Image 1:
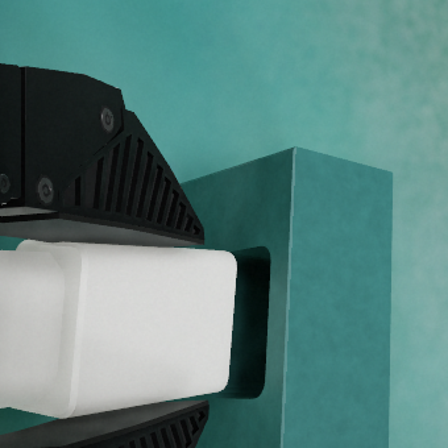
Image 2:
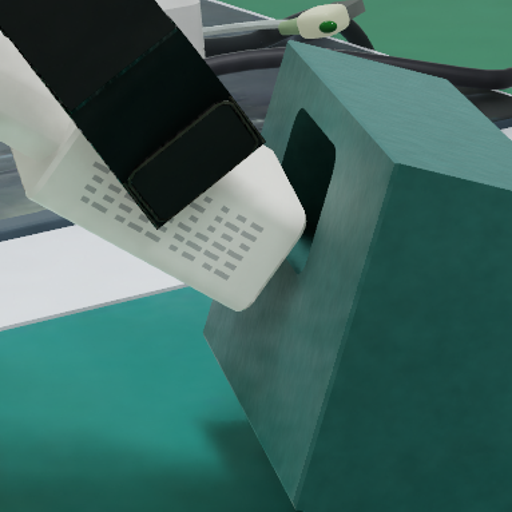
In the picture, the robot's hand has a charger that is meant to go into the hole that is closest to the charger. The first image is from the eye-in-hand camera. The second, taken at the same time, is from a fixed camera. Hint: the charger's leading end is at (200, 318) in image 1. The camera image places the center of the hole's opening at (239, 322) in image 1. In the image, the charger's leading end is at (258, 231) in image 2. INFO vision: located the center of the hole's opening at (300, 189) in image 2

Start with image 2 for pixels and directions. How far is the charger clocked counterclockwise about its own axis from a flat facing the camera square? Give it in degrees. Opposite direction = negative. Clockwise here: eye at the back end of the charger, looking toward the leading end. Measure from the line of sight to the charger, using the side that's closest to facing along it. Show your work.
Across its leading end, its midline runs from (224, 279) to (293, 183)
Square to the camera, that would run from (228, 284) to (288, 178)
So it's rolled about 16° clockwise
=> -16

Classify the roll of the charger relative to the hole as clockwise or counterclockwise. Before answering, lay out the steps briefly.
Across its leading end, its midline runs from (224, 279) to (293, 183)
Matched to the hole, that would run from (226, 282) to (291, 180)
So it's rolled about 8° clockwise
=> clockwise

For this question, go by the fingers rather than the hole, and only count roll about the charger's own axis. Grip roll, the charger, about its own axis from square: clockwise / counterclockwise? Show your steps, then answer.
Across its leading end, its midline runs from (224, 279) to (293, 183)
Square in the fingers, that would run from (226, 282) to (291, 180)
So it's rolled about 8° clockwise
=> clockwise

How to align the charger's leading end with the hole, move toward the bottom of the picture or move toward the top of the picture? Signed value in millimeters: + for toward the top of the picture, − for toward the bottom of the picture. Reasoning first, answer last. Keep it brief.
Leading end at (258, 231), hole at (300, 189)
Gap along the axis ≈ 5.6 mm
Pushed straight in, it lands at (284, 237)
Its miss has a component of 50.5 px toward the bottom of the picture
Scale that way ≈ 4.88 px/mm
Offset = 50.5 / 4.88 = 10.3 mm
=> 10.3

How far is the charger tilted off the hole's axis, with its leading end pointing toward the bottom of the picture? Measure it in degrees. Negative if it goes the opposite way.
15

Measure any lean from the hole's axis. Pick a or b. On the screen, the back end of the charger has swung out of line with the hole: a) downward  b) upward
b

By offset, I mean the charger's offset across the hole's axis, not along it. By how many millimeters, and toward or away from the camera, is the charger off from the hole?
3.7 mm away from the camera.

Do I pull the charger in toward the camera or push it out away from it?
Pull it in toward the camera, 3.7 mm.

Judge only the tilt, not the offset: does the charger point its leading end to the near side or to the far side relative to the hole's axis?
far side

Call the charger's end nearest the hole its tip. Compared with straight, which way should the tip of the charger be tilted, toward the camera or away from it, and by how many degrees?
Toward the camera, 10°
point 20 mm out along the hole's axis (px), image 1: (173, 317)
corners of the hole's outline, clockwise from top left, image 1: (216, 254), (271, 243), (264, 399), (207, 397)
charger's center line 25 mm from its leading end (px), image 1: (133, 321)
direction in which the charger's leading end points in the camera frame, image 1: [0.45, 0.08, 0.89]
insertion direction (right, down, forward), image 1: [0.69, 0.16, 0.70]
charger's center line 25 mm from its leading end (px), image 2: (159, 175)
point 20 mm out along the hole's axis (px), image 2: (207, 167)
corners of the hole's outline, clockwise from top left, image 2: (299, 102), (339, 151), (301, 280), (263, 224)
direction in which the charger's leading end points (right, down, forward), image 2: [0.78, 0.46, 0.44]
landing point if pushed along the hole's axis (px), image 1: (218, 319)
